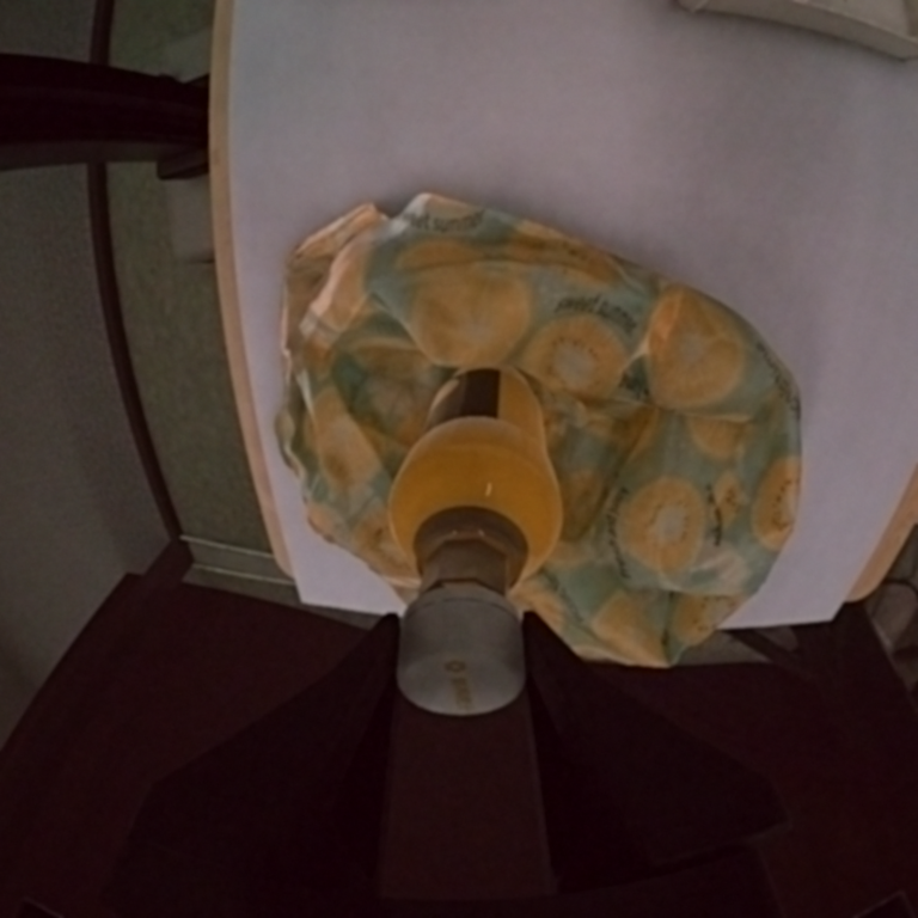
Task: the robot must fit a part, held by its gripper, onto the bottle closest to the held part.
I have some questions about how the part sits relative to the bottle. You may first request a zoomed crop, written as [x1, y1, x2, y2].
[370, 510, 580, 720]
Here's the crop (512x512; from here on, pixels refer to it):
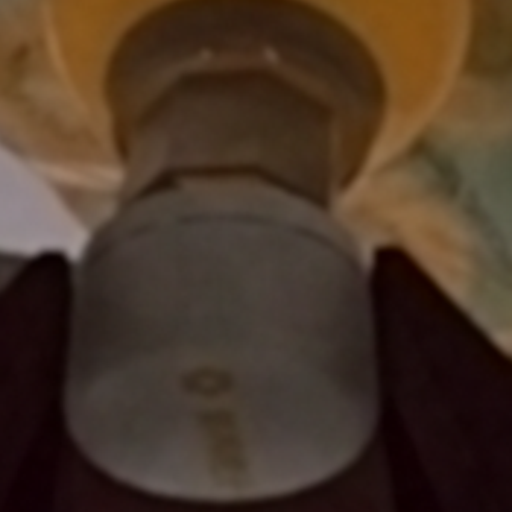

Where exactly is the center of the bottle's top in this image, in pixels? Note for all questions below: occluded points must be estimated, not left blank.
x=227, y=241

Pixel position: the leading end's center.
x=222, y=281

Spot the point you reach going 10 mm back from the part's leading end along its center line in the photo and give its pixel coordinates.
x=221, y=358

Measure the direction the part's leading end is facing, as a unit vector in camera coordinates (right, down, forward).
[0.01, -0.52, 0.86]

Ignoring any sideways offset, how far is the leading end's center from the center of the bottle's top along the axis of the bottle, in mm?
7.3 mm

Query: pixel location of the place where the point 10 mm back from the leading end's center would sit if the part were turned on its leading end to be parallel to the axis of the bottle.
x=212, y=356

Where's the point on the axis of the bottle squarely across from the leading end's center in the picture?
x=220, y=291

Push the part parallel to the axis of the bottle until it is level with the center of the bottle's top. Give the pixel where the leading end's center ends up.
x=228, y=231

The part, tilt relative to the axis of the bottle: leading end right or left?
left

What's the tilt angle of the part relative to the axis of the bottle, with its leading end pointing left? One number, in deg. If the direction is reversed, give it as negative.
5.3

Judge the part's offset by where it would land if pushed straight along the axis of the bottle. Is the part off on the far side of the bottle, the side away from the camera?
No

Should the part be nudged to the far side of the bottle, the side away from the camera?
Yes

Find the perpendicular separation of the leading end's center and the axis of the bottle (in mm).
1.7
